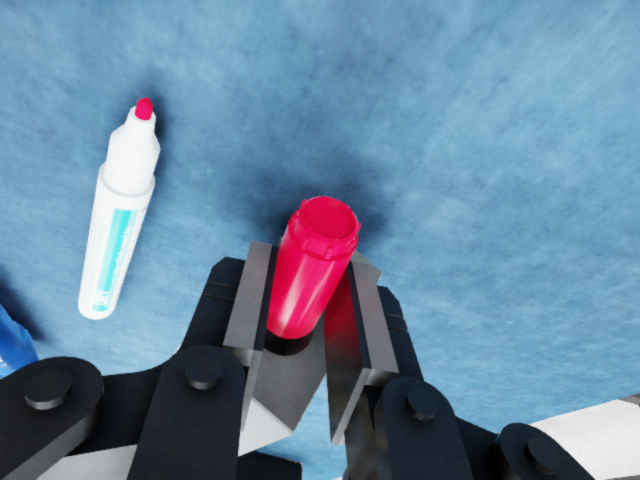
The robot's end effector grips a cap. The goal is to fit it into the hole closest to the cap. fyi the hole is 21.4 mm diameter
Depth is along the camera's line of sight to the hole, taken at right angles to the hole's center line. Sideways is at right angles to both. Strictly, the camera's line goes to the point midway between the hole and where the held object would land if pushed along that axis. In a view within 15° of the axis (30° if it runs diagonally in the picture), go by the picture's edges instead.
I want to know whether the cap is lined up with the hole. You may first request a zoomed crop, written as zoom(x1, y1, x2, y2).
zoom(240, 180, 480, 420)
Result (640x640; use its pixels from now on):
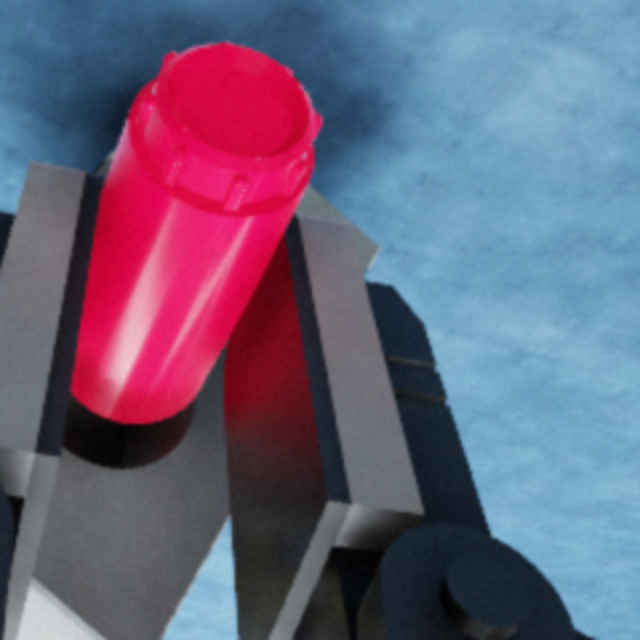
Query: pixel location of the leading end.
(130,354)
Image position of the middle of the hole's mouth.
(112,373)
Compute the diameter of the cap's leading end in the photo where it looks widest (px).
154 px
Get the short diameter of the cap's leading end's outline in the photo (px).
135 px
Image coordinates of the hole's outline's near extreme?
(47,431)
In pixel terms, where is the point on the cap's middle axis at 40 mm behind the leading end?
(227,128)
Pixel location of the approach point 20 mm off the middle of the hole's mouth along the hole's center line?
(198,296)
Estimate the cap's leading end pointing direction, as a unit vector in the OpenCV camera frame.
[-0.26, 0.60, 0.76]
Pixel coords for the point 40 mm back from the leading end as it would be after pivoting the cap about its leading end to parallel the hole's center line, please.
(336,169)
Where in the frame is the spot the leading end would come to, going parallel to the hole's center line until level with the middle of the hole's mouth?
(121,363)
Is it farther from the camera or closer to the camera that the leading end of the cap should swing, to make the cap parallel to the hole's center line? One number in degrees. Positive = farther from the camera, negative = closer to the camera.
-7.8
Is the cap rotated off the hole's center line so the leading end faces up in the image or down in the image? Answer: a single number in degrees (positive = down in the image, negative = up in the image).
+12.3
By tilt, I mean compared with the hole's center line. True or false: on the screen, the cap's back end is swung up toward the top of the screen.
True
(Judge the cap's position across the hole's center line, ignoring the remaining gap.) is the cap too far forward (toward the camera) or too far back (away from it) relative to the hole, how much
too far back, 1.8 mm
